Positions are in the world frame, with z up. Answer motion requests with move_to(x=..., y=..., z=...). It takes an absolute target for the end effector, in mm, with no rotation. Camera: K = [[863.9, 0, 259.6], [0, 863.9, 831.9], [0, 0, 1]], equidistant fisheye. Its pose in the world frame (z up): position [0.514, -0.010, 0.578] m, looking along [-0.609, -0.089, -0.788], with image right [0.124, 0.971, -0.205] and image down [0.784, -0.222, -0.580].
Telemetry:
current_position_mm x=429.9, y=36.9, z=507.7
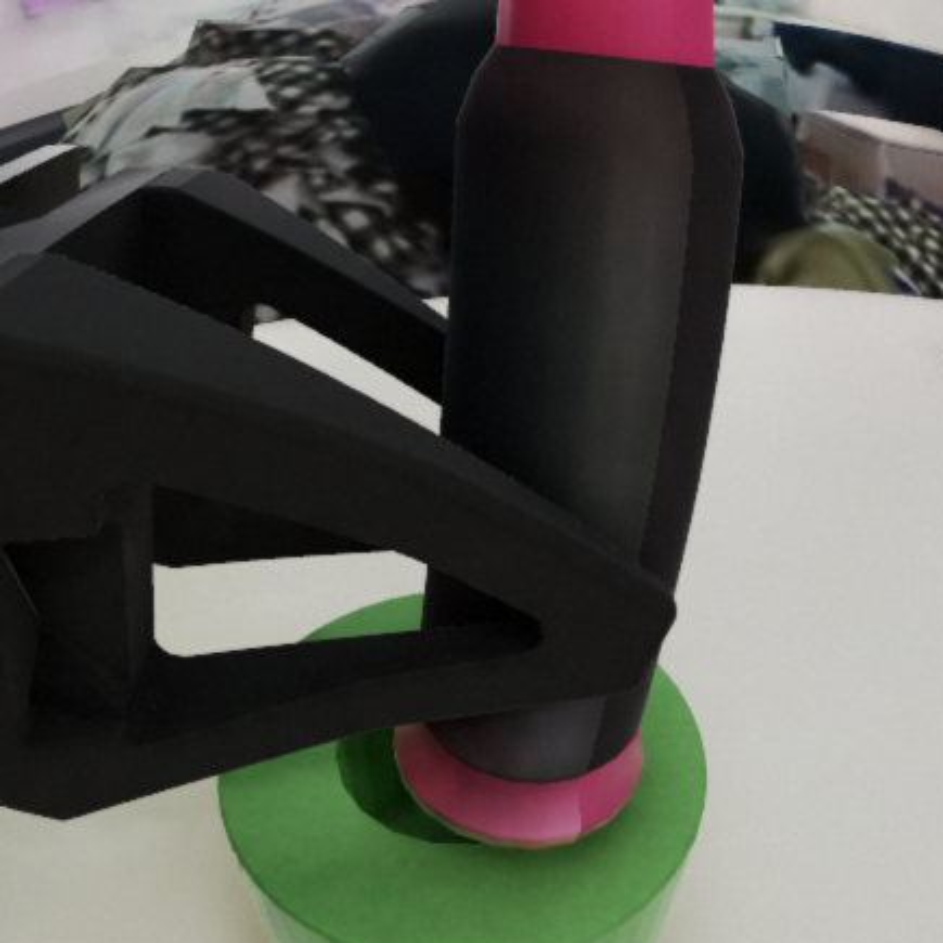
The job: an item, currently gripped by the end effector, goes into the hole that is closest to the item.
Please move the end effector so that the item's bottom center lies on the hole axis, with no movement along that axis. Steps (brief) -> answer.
Now at x=429.9, y=36.9, z=507.7
Move by x=-6.8, y=-7.8, z=0.0
x: 429.9 - 6.8 = 423.1
y: 36.9 - 7.8 = 29.1
z: 507.7 + 0.0 = 507.7
Final answer: move_to(x=423.1, y=29.1, z=507.7)
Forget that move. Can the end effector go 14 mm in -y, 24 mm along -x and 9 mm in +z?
move_to(x=405.9, y=22.9, z=516.7)
